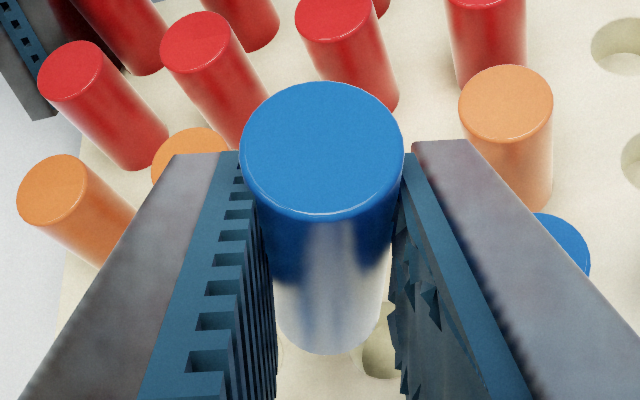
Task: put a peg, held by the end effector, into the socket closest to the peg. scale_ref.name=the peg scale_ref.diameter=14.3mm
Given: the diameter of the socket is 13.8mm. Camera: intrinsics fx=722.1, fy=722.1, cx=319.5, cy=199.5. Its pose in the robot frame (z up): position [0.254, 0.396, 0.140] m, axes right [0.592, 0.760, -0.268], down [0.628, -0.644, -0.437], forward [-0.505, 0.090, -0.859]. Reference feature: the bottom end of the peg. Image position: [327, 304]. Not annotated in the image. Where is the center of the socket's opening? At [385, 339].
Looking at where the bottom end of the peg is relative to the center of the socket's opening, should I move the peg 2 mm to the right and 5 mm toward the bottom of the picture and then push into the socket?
Not yet. That move goes the wrong way. Swing the peg's top 14° to the left, pivoting on its lower end. Shift the peg 2 mm to the right and 5 mm toward the top of the picture. Then guide it straight in.
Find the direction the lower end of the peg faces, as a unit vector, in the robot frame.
[-0.14, -0.21, -0.97]
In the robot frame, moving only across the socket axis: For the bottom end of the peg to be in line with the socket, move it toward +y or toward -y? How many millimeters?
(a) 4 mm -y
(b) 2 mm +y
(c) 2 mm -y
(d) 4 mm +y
d
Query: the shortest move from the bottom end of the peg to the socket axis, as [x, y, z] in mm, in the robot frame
[-2.7, 4.0, 0.0]
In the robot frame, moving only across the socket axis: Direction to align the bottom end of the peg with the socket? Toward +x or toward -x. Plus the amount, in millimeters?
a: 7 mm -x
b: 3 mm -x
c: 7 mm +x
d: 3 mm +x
b
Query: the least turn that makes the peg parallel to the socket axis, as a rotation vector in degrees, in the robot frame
[12, -8, 0]
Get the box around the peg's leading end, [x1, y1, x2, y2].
[274, 255, 380, 356]
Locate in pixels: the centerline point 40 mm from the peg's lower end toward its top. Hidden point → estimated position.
[321, 146]
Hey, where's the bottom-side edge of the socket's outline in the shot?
[387, 379]
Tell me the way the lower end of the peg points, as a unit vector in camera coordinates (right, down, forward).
[0.02, 0.47, 0.88]
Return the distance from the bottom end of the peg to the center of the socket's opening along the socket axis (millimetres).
34 mm
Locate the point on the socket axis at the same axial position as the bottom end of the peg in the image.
[337, 271]
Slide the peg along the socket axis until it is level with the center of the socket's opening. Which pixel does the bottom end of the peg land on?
[378, 365]
